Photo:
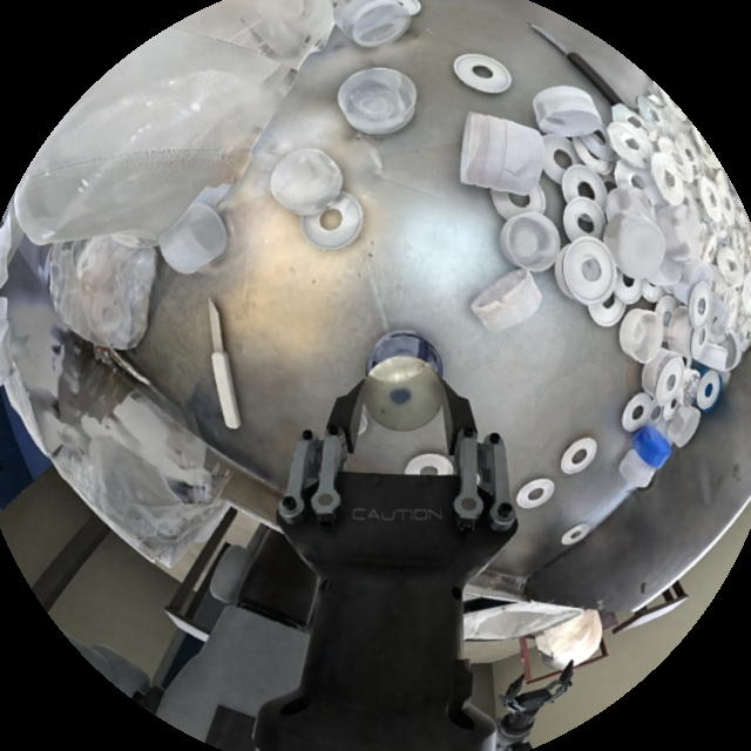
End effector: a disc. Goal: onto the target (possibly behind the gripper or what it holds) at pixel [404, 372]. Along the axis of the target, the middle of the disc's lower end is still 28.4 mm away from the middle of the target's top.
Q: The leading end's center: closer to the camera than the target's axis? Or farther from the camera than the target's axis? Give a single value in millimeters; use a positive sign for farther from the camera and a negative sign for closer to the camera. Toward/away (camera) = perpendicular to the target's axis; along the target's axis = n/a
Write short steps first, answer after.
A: Leading end at (403, 394), target at (404, 372)
Gap along the axis ≈ 28.4 mm
Pushed straight on, it lands at (403, 379)
Its miss has a component of 7.0 px farther from the camera
Scale that way ≈ 1.17 px/mm
Offset = 7.0 / 1.17 = 6.0 mm
Answer: +6.0
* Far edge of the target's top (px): (403, 407)
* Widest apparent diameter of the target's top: 78 px
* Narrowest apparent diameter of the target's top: 72 px
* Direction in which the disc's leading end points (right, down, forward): [0.11, -0.31, 0.95]
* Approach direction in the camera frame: [0.10, -0.36, 0.93]
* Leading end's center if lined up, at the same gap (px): (404, 387)
